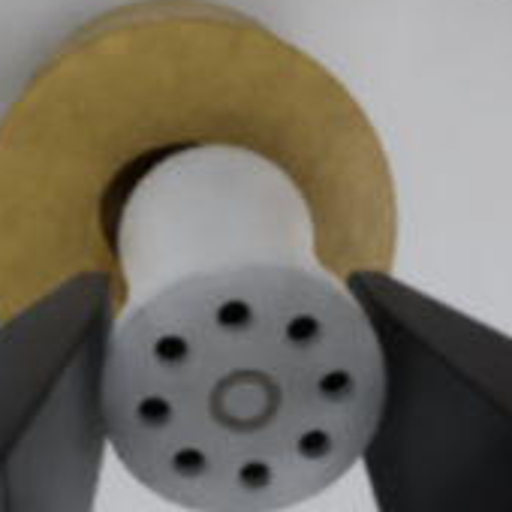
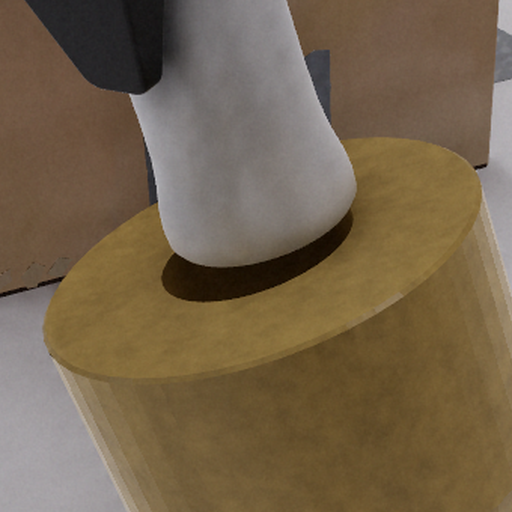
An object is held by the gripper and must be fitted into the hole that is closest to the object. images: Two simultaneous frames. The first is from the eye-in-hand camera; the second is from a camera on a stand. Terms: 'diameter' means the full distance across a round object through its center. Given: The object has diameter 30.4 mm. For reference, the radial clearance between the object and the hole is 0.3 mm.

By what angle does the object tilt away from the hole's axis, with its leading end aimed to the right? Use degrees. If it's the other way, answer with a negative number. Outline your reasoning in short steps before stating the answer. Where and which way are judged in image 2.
Leading end at [264, 217]
30 mm back along its center line: [203, 37]
If it were straight, that would be at [195, 36]
The difference has a component of 7.0 px to the right
At about 6.98 px/mm, that's 7.0 / 6.98 = 1.0 mm
Its back end leans asin(1.0 / 30) = 2° that way, so its leading end points to the left
So: -2
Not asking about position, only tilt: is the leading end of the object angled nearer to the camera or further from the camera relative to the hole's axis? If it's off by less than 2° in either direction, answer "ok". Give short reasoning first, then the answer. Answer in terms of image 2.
Leading end at [264, 217]
30 mm back along its center line: [203, 37]
If it were straight, that would be at [195, 36]
The difference has a component of 3.2 px nearer to the camera
At about 2.02 px/mm, that's 3.2 / 2.02 = 1.6 mm
Its back end leans asin(1.6 / 30) = 3° that way, so its leading end points further from the camera
So: further
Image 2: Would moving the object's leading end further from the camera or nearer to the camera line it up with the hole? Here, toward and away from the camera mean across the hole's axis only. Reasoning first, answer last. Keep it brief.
Image 2: leading end at [264, 217], hole at [256, 246]
Image 1: leading end at [214, 236], hole at [186, 237]
Let g be the gap along the axis, d the offset away from image 2's camera, and s the offset to the right in image 2
s ≈ 2.7 mm
In image 2 it looks 3.7 mm out along the axis: 0.91 g + 0.41 d = 3.7
In image 1 it looks 4.5 mm across the axis (right is positive): 0.8 d + 0.6 s = 4.5
Solving: g = 2.4 mm, d = 3.6 mm
So: nearer
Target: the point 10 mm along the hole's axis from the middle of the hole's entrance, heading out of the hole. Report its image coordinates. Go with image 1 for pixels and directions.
[188, 253]
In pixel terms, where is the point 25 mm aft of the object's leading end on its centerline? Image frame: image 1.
[225, 292]
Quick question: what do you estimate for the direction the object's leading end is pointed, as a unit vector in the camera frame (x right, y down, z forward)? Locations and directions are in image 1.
[0.03, -0.21, 0.98]
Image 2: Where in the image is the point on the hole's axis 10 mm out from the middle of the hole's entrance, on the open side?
[234, 189]
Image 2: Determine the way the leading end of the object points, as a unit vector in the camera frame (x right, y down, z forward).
[0.26, 0.78, 0.57]
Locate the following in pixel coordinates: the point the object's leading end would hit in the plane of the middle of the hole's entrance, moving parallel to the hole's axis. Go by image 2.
[269, 231]
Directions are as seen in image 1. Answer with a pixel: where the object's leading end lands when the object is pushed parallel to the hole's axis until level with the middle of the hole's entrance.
[213, 232]
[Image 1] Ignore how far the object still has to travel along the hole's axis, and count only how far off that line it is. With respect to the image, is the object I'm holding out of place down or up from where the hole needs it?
up
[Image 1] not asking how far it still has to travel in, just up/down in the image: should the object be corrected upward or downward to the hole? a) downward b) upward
a
